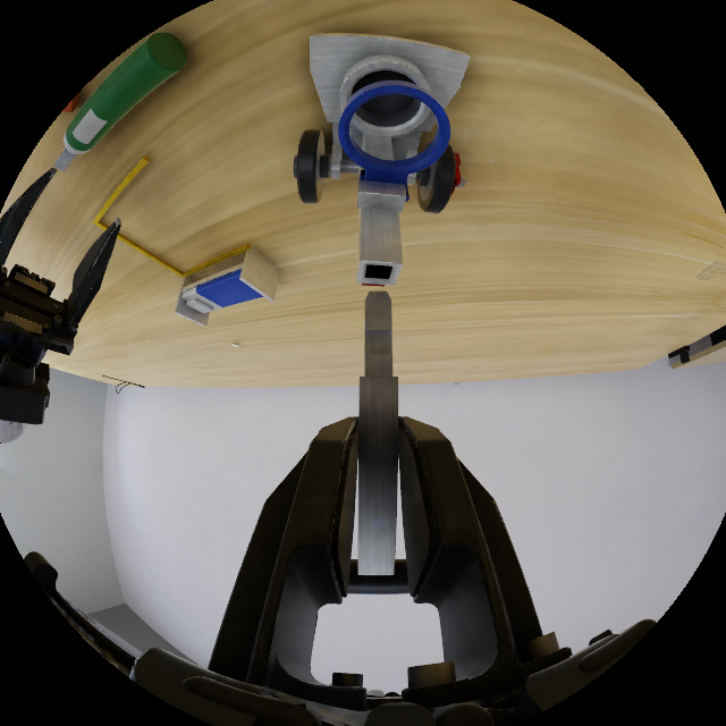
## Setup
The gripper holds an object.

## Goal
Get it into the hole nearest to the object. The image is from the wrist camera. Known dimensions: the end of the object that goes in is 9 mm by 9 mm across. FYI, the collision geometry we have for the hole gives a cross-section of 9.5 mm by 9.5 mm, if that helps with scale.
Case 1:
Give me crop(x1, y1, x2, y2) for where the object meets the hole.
crop(310, 250, 440, 380)
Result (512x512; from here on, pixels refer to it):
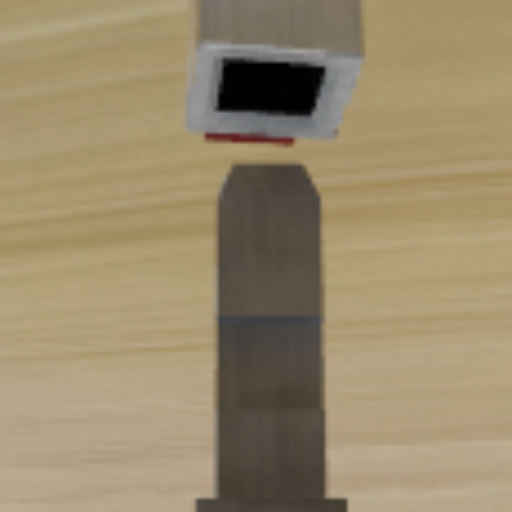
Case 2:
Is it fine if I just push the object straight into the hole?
No. Tilt the object's tail end 3° to the near side, pivoting on its leading end. Turn it 7° clockwise, as seen from its tail end. Shift the object 1.8 mm to the near side. Then push it straight in.
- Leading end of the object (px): [267, 176]
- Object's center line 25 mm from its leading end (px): [269, 445]
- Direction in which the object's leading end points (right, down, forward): [0.01, -0.98, 0.20]
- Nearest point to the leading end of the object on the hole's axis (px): [270, 166]
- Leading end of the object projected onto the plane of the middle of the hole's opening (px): [266, 106]
